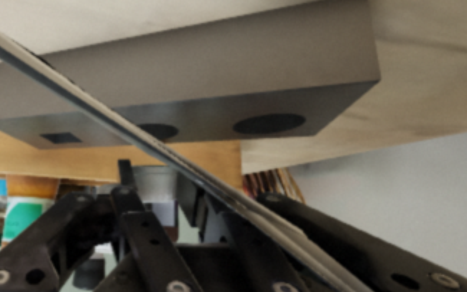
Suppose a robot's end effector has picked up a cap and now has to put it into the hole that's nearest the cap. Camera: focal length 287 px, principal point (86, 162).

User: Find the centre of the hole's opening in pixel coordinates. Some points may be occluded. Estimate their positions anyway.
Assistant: (150, 132)
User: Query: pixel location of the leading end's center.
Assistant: (151, 165)
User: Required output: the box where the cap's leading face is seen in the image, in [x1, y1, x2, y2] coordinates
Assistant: [125, 165, 178, 167]
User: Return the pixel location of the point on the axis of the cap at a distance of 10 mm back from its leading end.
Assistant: (150, 183)
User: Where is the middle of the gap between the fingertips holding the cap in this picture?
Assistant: (150, 174)
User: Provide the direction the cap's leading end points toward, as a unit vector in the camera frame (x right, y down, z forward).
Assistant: [0.01, -1.00, -0.03]
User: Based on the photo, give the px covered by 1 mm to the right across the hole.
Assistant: 1.8
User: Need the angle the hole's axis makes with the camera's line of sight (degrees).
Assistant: 72 deg
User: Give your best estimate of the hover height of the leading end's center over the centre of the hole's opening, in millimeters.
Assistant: 18.6 mm
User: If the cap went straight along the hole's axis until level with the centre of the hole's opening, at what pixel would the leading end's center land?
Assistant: (151, 135)
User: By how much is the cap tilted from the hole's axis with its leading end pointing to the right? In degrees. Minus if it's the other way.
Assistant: 0
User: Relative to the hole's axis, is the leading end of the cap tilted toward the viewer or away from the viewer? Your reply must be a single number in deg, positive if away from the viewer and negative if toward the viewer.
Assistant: -13
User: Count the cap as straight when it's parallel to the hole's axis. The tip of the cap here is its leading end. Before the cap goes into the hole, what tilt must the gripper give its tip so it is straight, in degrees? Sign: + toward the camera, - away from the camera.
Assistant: -13°
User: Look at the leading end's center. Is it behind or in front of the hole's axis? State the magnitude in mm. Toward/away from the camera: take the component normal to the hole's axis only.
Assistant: Can't tell exactly from this view: probably between 3.0 mm in front and 8.0 mm behind. A closer look or another angle would help.
